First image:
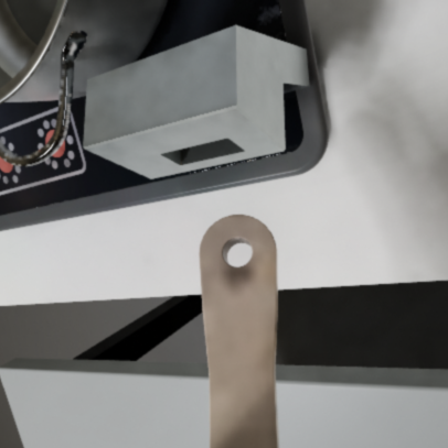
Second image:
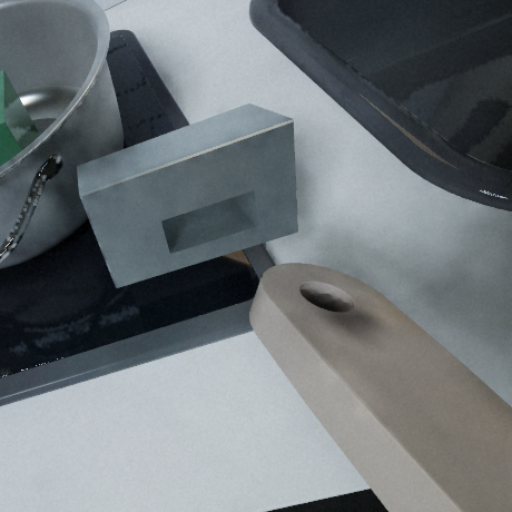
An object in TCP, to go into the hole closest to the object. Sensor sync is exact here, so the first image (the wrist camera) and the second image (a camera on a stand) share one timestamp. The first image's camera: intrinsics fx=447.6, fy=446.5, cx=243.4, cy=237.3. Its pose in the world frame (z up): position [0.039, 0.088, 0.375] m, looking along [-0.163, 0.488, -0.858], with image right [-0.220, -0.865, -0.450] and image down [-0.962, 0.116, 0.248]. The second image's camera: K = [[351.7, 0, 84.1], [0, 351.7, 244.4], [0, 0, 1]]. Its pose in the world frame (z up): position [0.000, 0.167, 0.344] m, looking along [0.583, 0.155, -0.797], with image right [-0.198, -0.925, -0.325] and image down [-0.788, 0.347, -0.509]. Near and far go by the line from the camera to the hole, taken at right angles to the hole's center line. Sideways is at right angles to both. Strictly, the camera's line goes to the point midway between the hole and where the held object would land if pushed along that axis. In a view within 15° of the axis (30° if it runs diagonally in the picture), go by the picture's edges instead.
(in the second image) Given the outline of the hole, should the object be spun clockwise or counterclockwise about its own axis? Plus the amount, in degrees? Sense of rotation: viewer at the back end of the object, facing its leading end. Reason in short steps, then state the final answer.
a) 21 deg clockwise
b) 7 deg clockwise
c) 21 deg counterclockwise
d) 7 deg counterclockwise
Across its leading end, its midline runs from (279, 296) to (292, 262)
Matched to the hole, that would run from (286, 295) to (284, 263)
So it's rolled about 21° clockwise
Final answer: c
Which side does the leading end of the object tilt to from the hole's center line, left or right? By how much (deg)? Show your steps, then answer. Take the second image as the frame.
Leading end at (285, 279)
30 mm back along its center line: (428, 435)
If it were straight, that would be at (426, 434)
The difference has a component of 0.8 px right
At about 9.79 px/mm, that's 0.8 / 9.79 = 0.1 mm
Its back end leans asin(0.1 / 30) = 0° that way
Final answer: 0 deg
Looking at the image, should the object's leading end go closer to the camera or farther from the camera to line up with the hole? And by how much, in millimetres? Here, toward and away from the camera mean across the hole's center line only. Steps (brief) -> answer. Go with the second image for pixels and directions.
The second image: leading end at (285, 279), hole at (210, 223)
The first image: leading end at (238, 217), hole at (202, 152)
Let g be the gap along the axis, d the offset away from the second image's camera, and s the offset to the right in the second image
s ≈ 4.2 mm
In the second image it looks 16.6 mm out along the axis: 0.57 g + 0.82 d - 0.04 s = 16.6
In the first image it looks 16.4 mm out along the axis: 0.92 g + 0.21 d - 0.32 s = 16.4
Solving: g = 17.4 mm, d = 8.4 mm
Final answer: Closer, 8.4 mm
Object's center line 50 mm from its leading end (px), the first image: (243, 423)
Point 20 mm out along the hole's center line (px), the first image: (202, 227)
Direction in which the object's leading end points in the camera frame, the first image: [-0.03, -0.98, 0.20]
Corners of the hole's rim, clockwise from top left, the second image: (161, 221), (254, 190), (258, 226), (170, 254)
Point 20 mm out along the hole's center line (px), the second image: (250, 275)
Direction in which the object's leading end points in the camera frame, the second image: [-0.06, -0.51, 0.86]
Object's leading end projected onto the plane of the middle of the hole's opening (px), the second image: (245, 235)
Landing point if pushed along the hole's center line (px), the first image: (237, 155)
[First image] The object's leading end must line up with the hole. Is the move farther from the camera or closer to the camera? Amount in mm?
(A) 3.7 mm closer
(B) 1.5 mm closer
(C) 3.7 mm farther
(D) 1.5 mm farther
B
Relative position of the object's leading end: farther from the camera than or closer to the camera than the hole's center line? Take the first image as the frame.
Farther
